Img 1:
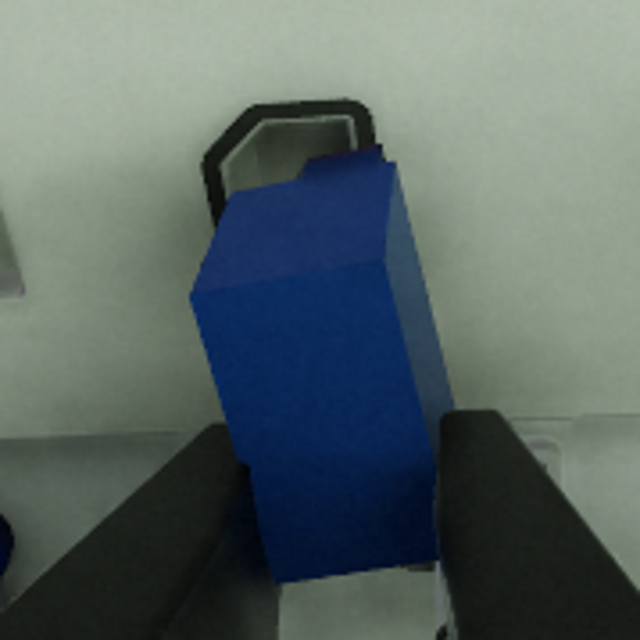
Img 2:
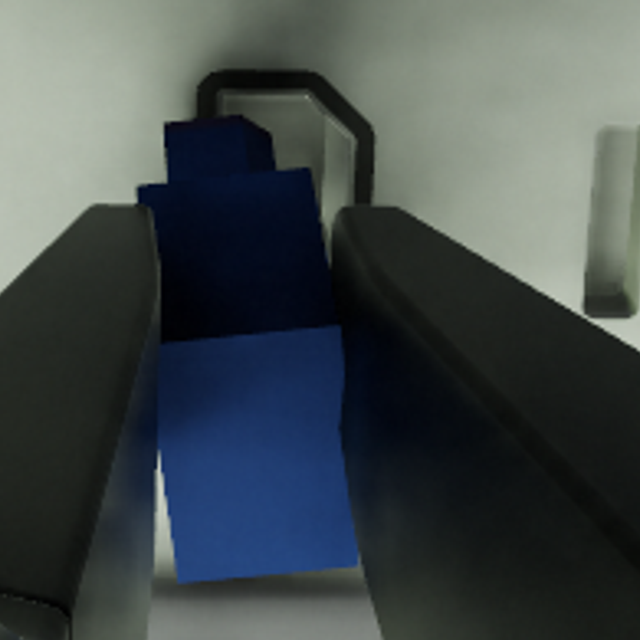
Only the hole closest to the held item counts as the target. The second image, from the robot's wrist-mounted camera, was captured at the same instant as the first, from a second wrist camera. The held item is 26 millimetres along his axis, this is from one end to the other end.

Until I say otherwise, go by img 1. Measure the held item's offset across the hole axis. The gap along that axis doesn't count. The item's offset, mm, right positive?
4.6 mm
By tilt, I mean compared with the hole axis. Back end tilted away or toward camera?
toward
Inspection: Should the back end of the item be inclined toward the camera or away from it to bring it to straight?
The back end should be inclined 15° away from the camera.
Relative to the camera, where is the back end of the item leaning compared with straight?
Toward the camera
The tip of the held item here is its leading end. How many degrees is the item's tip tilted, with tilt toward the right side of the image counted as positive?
3°
